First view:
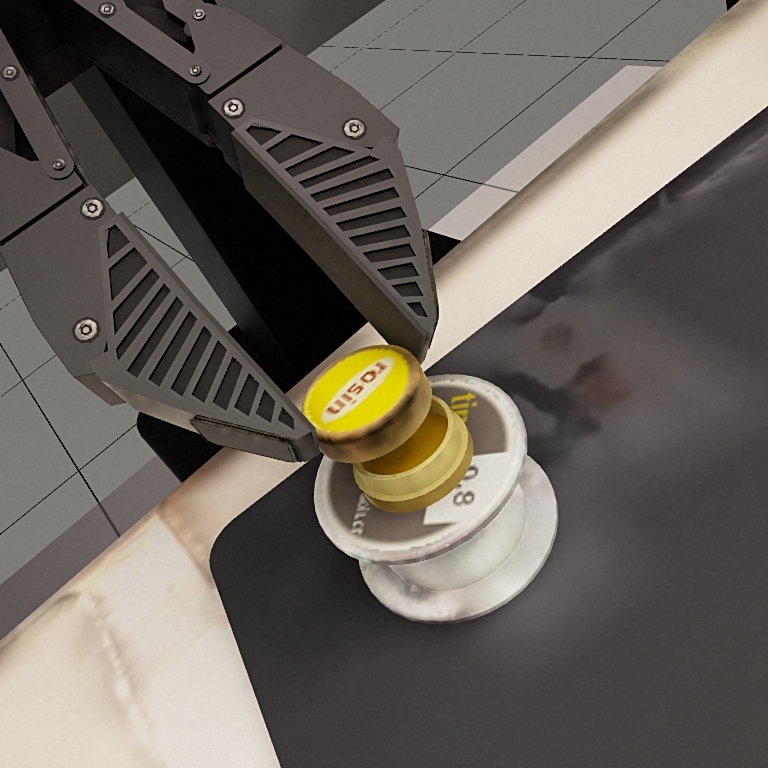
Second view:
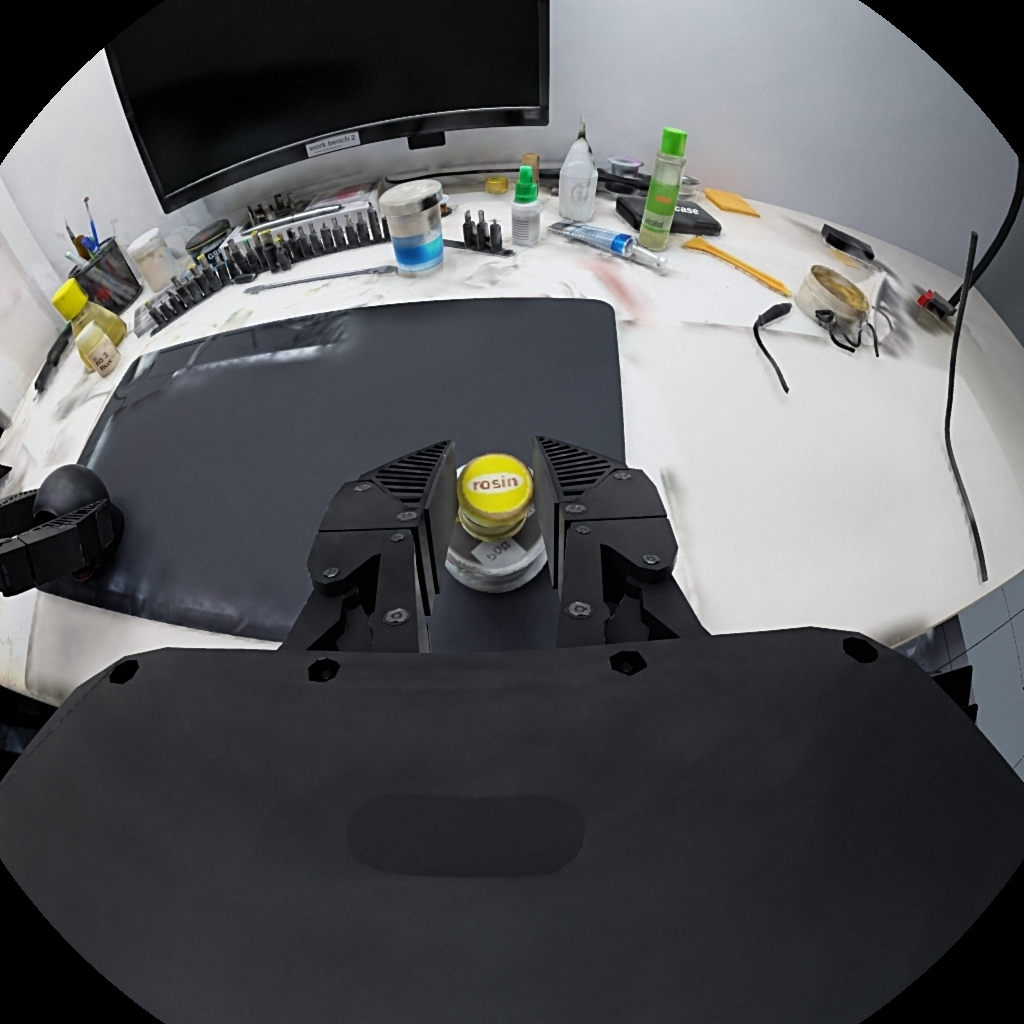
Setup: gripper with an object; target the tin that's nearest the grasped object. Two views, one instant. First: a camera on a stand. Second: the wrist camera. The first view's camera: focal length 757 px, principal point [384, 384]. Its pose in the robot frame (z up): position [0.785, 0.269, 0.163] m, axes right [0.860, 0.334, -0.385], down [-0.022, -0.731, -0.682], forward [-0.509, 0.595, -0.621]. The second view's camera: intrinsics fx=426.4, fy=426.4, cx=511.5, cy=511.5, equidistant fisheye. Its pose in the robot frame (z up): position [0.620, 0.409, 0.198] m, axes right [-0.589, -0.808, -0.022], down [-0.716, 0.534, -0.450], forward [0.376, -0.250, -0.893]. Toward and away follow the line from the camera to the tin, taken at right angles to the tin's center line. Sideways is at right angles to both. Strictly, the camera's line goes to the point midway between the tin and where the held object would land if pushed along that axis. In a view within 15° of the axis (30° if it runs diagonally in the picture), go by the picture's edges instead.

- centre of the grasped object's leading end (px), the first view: [372, 411]
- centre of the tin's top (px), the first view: [399, 433]
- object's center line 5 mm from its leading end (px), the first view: [362, 397]
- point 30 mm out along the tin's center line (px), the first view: [347, 343]
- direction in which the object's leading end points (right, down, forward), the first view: [0.40, 0.67, 0.62]
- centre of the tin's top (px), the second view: [491, 498]
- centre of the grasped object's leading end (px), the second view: [496, 493]
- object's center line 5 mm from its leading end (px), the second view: [495, 487]
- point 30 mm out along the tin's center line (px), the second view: [485, 458]
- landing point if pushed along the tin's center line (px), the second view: [497, 503]
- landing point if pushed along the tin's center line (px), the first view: [386, 435]
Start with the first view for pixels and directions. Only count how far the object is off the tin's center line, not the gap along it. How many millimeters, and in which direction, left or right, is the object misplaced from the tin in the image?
2.9 mm, left
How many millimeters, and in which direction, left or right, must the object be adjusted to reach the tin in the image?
2.9 mm, right
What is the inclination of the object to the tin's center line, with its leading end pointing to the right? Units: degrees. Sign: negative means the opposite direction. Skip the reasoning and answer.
1
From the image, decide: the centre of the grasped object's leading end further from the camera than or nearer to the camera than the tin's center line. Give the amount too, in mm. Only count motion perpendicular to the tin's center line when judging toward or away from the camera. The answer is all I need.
1.9 mm further
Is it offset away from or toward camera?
Away
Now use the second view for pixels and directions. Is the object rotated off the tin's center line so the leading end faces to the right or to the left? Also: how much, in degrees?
1° left
